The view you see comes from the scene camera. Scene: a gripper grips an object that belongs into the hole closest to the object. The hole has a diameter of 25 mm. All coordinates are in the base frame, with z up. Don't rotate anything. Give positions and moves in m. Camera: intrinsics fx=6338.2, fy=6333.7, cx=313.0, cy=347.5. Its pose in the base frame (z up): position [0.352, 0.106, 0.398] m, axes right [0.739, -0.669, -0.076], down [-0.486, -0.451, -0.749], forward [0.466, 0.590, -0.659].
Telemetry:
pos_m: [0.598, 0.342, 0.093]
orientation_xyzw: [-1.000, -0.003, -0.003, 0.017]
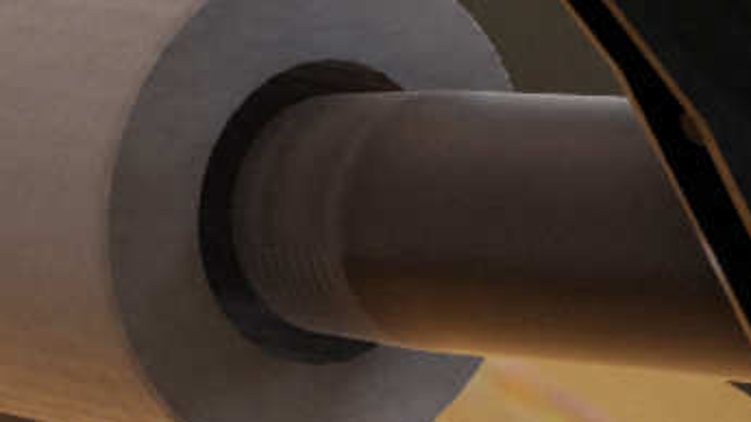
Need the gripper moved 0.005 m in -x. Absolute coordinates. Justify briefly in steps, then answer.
Now at [0.598, 0.342, 0.093]
Move by [-0.005, 0.000, 0.000]
x: 0.598 - 0.005 = 0.593
y: 0.342 + 0.000 = 0.342
z: 0.093 + 0.000 = 0.093
So: [0.593, 0.342, 0.093]

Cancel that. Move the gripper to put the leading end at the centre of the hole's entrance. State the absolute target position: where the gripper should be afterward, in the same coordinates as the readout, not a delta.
[0.598, 0.343, 0.093]
